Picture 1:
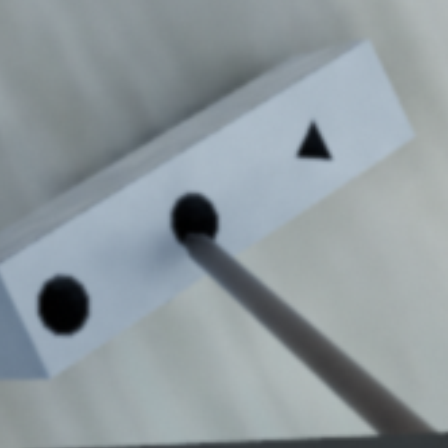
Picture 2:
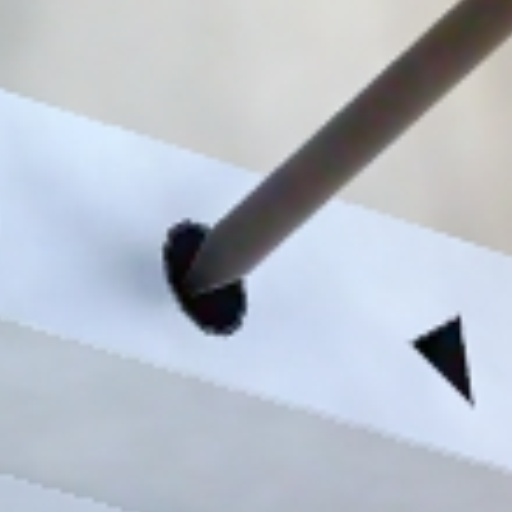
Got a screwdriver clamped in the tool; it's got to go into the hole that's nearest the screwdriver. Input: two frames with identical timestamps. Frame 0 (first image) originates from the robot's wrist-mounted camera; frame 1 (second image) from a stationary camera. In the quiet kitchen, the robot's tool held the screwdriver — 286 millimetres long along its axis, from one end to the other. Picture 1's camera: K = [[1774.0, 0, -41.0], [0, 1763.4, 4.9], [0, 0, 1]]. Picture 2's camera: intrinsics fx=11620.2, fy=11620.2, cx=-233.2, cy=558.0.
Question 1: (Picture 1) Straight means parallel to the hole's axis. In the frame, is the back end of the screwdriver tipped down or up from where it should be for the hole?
down

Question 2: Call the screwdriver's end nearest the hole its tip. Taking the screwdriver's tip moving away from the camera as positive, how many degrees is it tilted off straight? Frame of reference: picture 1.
23°

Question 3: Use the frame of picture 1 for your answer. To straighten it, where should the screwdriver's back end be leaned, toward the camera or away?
It should be leaned away from the camera.

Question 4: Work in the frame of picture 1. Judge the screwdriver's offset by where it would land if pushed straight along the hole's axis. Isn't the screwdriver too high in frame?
No

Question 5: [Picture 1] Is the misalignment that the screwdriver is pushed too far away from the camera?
No
